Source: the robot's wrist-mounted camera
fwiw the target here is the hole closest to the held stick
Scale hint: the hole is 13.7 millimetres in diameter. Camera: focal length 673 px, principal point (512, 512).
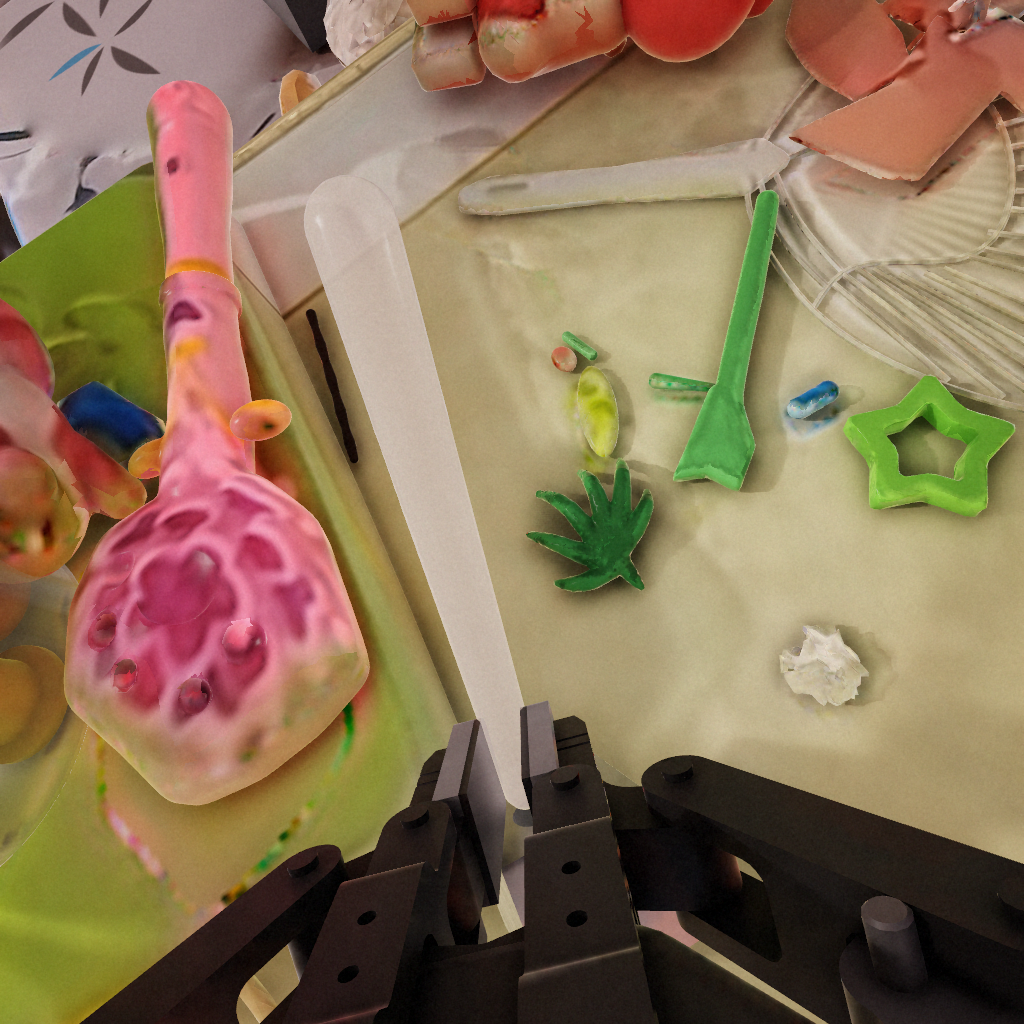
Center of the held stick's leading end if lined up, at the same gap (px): (536, 800)
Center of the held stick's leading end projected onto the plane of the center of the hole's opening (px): (532, 812)
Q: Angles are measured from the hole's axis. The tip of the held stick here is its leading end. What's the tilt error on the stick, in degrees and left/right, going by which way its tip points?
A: 3° left
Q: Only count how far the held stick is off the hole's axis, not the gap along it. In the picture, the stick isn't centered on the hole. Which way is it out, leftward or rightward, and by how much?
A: Leftward, 2 mm
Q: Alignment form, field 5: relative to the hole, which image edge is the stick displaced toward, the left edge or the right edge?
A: Left edge
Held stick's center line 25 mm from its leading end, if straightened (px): (493, 708)
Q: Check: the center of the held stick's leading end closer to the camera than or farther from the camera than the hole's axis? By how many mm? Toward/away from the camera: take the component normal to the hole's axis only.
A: 0 mm
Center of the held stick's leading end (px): (529, 804)
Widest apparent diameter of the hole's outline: 58 px
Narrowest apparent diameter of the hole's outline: 28 px
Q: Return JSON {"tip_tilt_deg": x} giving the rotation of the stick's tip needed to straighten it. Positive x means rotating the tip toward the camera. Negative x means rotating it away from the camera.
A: {"tip_tilt_deg": 5}
